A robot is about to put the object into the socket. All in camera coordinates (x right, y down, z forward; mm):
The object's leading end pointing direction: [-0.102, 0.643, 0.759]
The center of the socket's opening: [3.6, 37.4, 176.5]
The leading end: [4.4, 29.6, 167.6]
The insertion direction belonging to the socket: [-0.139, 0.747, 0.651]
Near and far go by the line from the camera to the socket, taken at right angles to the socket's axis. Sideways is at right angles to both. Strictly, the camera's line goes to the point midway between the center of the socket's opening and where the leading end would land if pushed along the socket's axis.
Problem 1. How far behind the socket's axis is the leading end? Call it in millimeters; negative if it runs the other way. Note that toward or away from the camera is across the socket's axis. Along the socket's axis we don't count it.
-2

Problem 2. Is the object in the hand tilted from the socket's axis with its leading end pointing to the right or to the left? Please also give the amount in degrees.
0°

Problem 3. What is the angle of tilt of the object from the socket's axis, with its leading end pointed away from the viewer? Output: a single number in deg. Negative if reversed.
9

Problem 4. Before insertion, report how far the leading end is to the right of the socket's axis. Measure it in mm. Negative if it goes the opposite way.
-1
